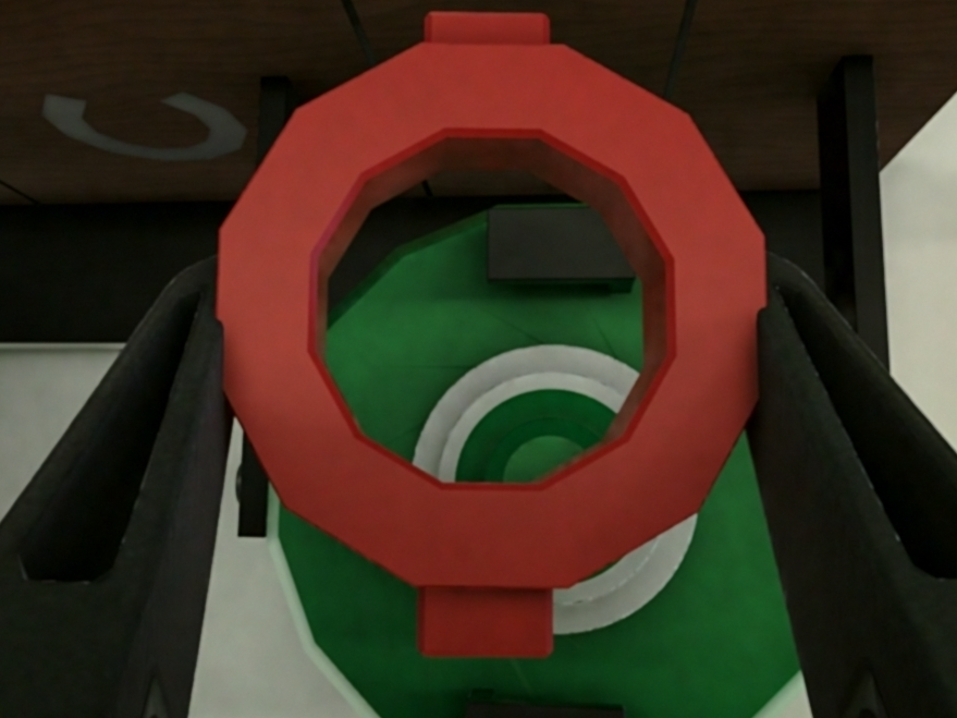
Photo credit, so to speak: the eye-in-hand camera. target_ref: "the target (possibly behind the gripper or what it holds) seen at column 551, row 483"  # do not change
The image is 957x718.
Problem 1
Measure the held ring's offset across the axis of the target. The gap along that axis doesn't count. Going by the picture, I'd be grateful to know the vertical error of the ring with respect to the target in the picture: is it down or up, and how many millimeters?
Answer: Up, 19.4 mm
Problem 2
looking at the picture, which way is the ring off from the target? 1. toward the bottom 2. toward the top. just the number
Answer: 2
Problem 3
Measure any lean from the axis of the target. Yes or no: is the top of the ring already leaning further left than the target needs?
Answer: no
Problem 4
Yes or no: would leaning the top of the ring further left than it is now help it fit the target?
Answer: yes
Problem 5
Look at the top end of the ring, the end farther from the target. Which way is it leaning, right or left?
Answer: Right
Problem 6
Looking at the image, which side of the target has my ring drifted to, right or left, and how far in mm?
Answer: Left, 7.7 mm
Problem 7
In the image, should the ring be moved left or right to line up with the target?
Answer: Right
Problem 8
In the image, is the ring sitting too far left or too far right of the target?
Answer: Left
